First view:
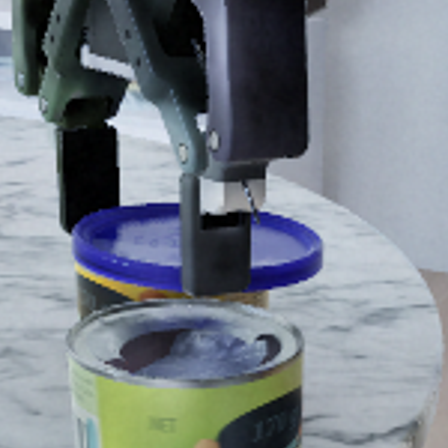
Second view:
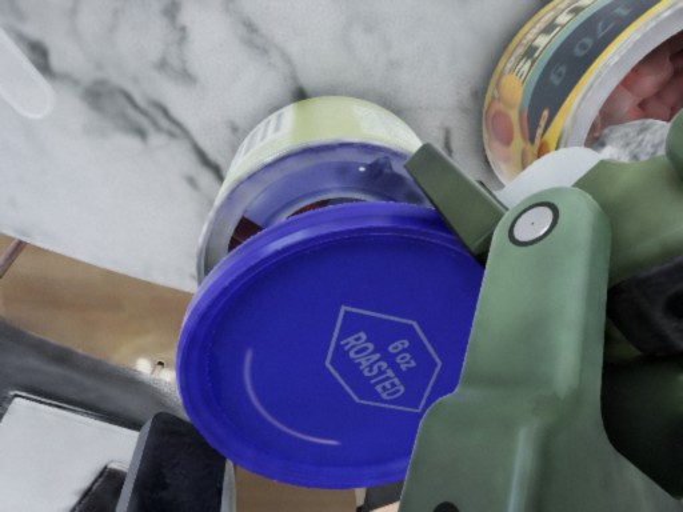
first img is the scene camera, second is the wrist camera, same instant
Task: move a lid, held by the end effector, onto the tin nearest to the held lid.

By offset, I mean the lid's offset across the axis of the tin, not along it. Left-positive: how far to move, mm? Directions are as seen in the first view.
5.0 mm
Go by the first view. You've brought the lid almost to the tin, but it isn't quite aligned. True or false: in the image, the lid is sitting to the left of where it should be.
False
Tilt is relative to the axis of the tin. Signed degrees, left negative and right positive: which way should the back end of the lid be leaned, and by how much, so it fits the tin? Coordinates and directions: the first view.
-2°
